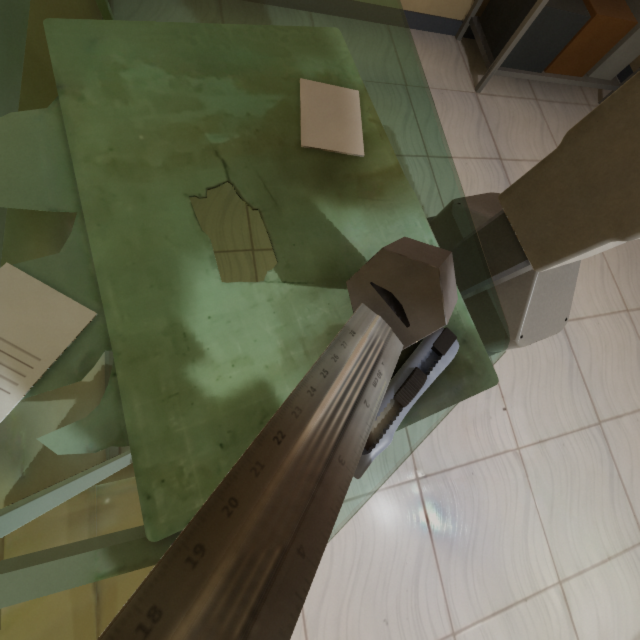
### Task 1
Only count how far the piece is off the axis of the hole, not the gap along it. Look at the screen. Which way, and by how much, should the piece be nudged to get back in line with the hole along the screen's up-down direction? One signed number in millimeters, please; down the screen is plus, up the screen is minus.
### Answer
-2 mm

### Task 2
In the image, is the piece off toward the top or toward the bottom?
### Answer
Bottom

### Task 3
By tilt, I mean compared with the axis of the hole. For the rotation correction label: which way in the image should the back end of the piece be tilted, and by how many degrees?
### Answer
Left, 5°

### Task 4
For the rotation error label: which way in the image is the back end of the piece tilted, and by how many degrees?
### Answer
Right, 5°

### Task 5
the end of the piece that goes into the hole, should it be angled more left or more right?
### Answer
right

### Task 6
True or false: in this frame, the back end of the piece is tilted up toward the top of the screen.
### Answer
False

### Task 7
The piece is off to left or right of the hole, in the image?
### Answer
Right
